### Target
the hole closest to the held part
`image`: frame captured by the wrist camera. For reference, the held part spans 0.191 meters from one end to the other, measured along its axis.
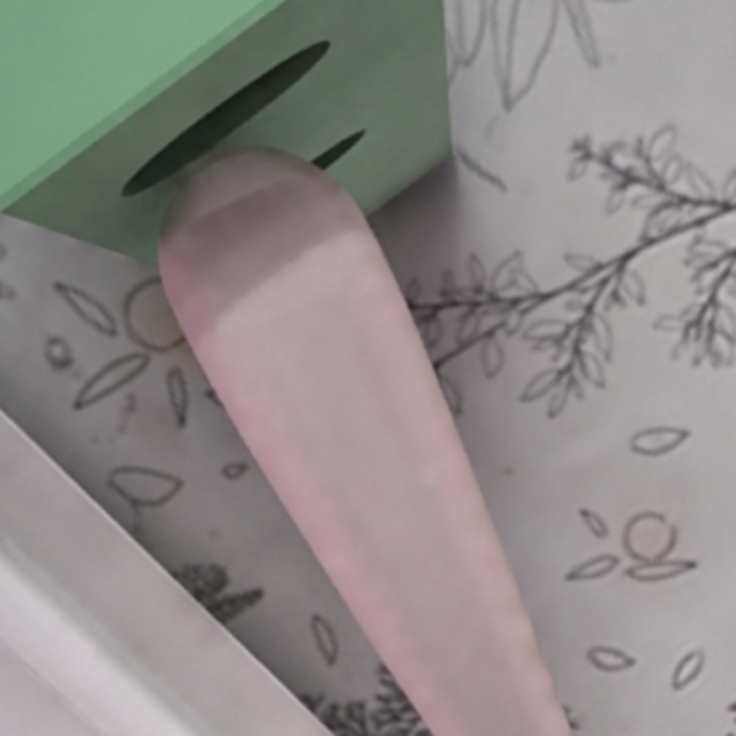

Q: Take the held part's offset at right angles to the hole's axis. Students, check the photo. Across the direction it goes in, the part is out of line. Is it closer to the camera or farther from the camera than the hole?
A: Farther
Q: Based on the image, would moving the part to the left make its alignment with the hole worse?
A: Yes
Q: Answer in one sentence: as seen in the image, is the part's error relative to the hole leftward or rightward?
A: Its error is leftward.
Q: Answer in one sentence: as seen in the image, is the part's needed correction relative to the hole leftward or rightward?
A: Its needed correction is rightward.
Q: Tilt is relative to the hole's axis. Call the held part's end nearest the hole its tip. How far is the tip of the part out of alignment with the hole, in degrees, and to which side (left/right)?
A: 10.6 degrees, right
